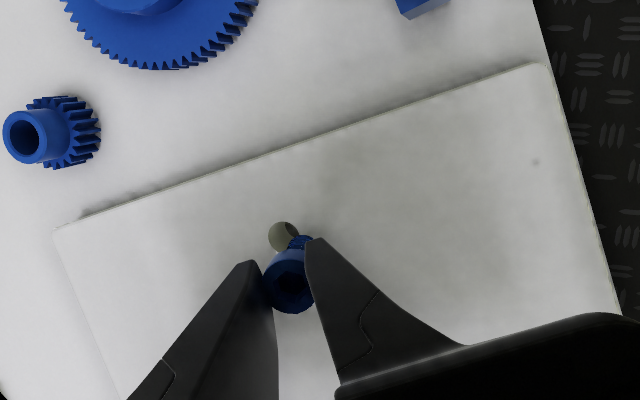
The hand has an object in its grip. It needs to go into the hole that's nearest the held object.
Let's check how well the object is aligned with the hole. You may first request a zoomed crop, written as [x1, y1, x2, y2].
[220, 160, 370, 310]
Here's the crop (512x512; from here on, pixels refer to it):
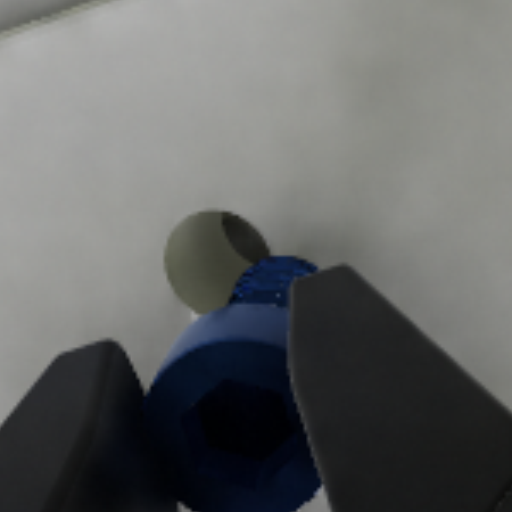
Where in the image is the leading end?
(284, 304)
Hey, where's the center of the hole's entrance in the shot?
(217, 265)
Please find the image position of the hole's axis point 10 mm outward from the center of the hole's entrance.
(173, 303)
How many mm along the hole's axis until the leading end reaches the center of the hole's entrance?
2.1 mm
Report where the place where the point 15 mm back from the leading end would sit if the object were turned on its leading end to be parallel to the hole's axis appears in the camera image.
(221, 369)
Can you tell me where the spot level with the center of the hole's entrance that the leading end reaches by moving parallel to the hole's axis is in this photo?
(292, 296)
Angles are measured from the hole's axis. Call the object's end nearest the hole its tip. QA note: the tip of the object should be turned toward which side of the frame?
Right
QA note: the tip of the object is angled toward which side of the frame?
Left
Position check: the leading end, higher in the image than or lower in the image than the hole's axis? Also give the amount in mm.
2.0 mm lower
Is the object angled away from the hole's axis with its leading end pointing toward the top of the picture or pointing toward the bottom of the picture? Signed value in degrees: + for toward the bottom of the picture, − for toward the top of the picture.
1
